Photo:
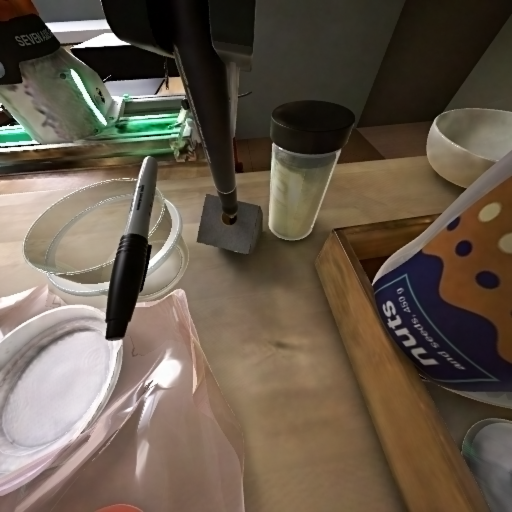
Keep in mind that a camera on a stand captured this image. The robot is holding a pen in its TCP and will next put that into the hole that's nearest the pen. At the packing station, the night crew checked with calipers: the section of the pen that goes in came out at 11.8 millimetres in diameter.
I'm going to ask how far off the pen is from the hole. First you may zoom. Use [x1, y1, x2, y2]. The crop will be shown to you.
[170, 170, 270, 270]
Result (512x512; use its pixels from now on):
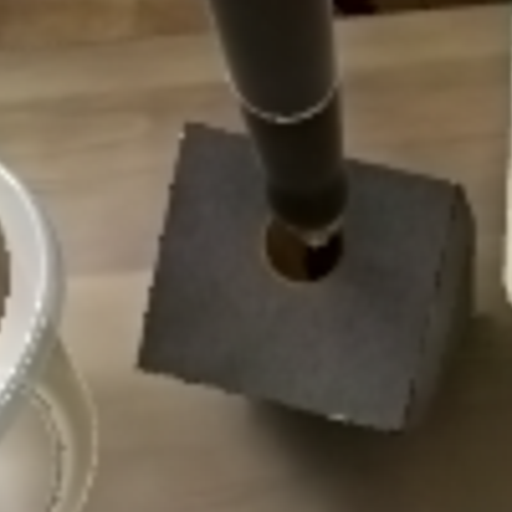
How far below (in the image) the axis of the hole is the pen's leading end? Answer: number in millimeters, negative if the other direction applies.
-0.7
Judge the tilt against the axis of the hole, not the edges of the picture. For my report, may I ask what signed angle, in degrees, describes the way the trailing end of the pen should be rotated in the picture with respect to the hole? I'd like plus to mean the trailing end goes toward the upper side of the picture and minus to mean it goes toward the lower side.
-11.5°
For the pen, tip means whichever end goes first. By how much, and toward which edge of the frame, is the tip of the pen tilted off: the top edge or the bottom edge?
11.5° toward the bottom edge
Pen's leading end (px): [317, 238]
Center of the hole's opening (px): [303, 243]
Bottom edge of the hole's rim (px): [303, 283]
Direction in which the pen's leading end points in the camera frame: [-0.07, 0.11, 0.99]
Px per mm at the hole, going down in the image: 6.4
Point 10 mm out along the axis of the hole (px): [287, 235]
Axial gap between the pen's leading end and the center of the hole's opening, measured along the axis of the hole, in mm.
Hard to tell from this far: about 0 to 14 mm. A closer look would settle it.
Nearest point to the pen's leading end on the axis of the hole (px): [302, 243]
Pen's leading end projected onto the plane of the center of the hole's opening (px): [317, 238]
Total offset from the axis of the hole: 2.5 mm
